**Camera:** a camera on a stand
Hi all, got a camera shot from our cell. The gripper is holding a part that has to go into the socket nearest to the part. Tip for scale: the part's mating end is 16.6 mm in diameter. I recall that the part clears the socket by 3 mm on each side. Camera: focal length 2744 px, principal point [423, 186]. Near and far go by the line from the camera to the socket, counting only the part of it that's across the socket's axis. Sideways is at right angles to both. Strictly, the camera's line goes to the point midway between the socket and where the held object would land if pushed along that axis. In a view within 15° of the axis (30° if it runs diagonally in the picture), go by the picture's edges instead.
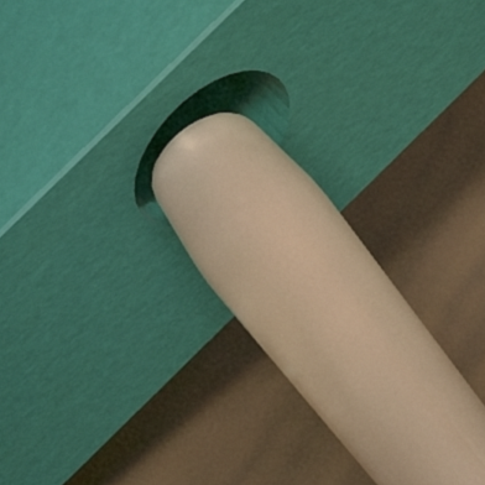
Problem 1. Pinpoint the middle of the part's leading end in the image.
[191, 143]

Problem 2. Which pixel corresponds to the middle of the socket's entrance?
[213, 149]

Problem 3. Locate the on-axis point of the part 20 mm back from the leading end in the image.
[292, 271]

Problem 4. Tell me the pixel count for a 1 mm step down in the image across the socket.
8.5

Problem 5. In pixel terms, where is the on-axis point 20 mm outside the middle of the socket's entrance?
[317, 252]

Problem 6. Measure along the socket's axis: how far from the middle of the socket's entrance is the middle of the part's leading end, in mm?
2 mm

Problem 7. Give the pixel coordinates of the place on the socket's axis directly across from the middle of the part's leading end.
[223, 159]

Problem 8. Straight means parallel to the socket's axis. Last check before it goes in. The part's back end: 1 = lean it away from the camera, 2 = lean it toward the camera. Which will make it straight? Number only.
2

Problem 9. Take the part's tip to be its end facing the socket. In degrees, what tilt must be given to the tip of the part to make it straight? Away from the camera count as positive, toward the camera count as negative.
+10°

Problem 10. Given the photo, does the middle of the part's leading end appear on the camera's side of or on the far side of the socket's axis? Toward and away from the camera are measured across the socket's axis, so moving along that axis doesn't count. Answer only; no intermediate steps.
camera's side

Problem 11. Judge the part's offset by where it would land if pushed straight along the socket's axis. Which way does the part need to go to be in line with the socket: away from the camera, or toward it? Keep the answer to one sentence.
It needs to go away from the camera.

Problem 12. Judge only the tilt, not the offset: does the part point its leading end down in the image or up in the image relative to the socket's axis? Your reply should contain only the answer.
up

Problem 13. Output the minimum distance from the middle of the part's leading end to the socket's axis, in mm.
7

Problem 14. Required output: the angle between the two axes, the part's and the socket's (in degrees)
12
